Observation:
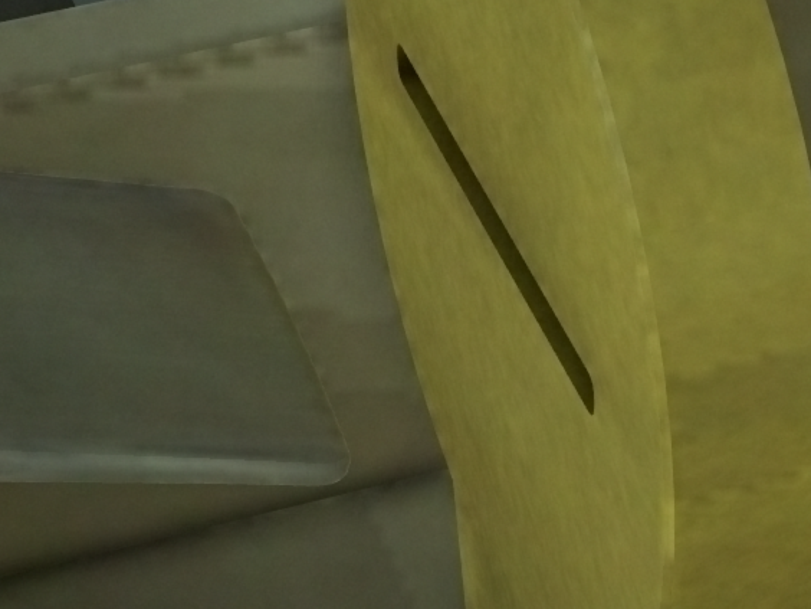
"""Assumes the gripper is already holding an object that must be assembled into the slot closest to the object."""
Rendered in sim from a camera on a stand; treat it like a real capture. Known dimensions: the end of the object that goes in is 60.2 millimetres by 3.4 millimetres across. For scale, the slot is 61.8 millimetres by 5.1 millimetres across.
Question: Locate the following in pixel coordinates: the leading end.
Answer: (295, 331)

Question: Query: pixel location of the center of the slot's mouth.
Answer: (490, 221)

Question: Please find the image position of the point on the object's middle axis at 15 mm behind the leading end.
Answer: (145, 324)

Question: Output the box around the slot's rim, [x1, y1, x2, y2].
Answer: [396, 37, 594, 422]

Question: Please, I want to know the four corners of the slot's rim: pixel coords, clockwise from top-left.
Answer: (396, 37), (594, 382), (594, 422), (398, 76)

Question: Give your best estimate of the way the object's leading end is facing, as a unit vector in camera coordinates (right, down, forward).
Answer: [0.94, 0.05, 0.34]

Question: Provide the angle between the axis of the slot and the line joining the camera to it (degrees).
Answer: 76

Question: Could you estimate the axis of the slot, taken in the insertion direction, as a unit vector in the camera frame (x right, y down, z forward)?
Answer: [0.93, -0.21, 0.28]

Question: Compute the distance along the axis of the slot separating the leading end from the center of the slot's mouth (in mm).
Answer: 24.8

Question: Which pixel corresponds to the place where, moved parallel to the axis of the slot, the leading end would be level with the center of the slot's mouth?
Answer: (534, 276)

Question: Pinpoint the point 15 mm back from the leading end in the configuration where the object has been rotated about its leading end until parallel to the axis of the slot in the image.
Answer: (147, 365)

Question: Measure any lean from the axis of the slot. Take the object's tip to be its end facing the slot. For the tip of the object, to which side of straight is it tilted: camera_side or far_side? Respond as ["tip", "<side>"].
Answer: ["tip", "far_side"]

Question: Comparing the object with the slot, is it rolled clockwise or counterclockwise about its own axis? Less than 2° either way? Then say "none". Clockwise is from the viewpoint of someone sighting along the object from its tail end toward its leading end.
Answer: Counterclockwise

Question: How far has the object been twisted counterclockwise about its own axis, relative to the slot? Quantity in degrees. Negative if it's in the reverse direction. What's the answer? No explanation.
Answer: 10

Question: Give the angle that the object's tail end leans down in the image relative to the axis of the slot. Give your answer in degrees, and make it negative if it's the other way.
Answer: -15

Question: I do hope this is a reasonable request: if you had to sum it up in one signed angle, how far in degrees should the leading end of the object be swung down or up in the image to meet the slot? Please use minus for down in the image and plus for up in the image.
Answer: +15°

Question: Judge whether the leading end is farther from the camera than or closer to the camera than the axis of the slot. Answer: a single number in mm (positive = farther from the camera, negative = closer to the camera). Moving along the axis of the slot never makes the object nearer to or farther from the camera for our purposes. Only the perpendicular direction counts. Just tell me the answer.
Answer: -12.3

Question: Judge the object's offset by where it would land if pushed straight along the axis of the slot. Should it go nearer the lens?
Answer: No
